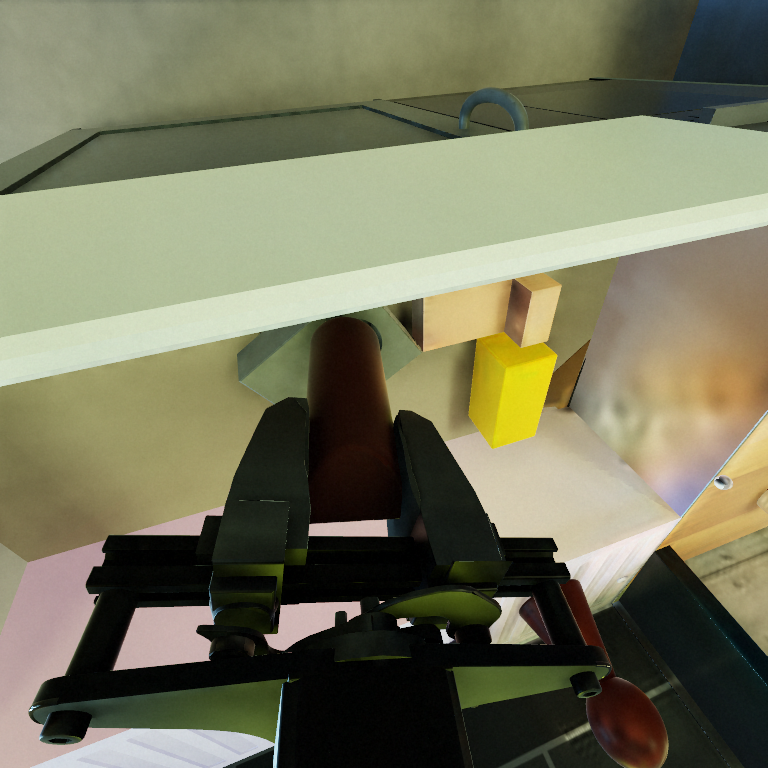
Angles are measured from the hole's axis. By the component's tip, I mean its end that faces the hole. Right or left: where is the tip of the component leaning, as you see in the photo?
right
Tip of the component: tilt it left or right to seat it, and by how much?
Left by 11°
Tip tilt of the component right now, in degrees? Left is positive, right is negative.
-11°
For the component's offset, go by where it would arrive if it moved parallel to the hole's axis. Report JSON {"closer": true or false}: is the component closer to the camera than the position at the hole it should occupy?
{"closer": true}
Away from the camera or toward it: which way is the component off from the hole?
toward
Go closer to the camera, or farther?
Farther.
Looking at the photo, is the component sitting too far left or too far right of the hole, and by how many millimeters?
Too far left, 1 mm
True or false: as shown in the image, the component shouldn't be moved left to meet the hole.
True
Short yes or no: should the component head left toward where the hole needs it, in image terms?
No
